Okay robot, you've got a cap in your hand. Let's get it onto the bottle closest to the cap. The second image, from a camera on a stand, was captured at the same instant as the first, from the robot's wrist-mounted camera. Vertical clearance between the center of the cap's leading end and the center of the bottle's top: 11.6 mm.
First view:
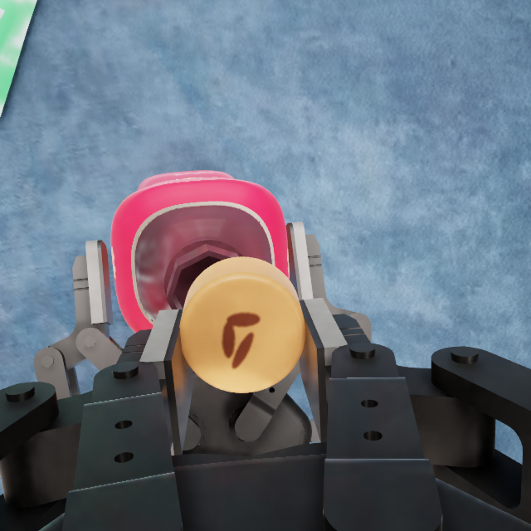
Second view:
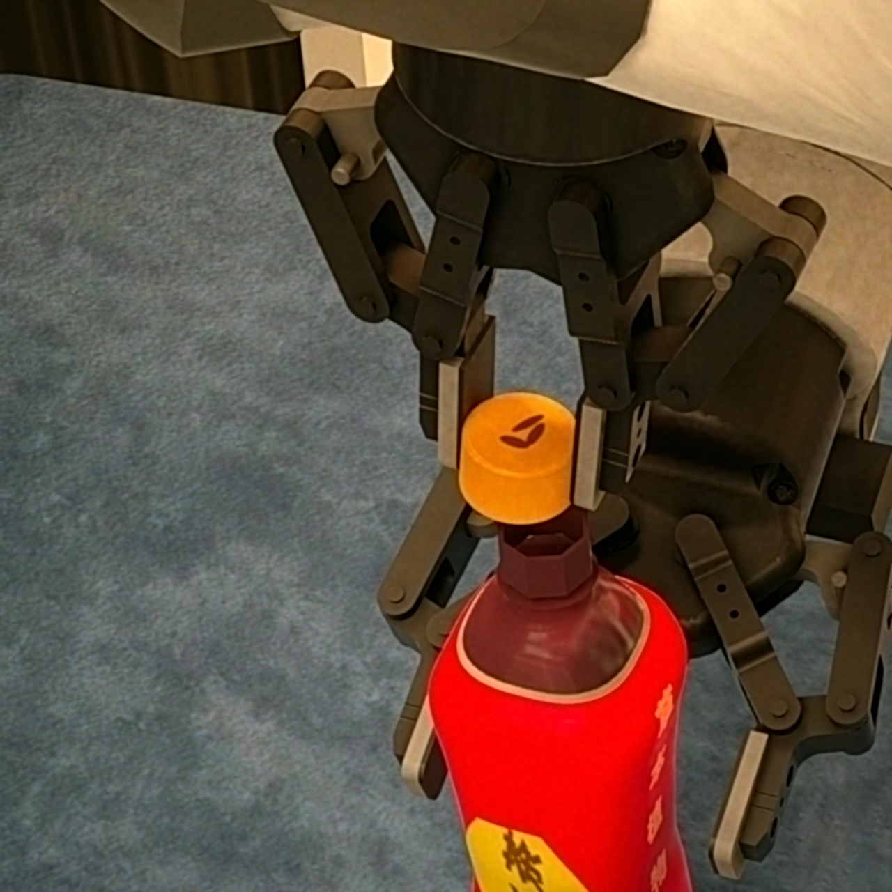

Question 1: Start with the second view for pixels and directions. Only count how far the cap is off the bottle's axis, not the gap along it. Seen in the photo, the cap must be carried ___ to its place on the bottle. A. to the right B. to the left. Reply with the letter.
A
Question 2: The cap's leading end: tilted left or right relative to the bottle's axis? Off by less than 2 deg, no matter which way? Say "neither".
Left
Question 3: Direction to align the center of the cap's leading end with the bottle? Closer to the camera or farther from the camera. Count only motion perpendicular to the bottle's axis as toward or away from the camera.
Closer
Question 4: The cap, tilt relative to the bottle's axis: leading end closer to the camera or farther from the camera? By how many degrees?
0 deg
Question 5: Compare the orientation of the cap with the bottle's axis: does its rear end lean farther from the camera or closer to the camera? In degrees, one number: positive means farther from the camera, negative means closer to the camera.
0
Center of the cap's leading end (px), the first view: (242, 313)
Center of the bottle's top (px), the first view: (212, 295)
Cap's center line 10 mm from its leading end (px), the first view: (242, 325)
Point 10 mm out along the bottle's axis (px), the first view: (214, 303)
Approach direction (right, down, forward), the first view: [-0.15, -0.17, 0.97]
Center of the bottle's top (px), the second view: (543, 526)
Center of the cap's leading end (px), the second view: (518, 481)
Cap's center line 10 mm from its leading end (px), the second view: (520, 454)
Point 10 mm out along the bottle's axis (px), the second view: (540, 499)
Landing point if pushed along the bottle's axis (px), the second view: (522, 512)
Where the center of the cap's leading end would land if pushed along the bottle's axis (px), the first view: (237, 303)
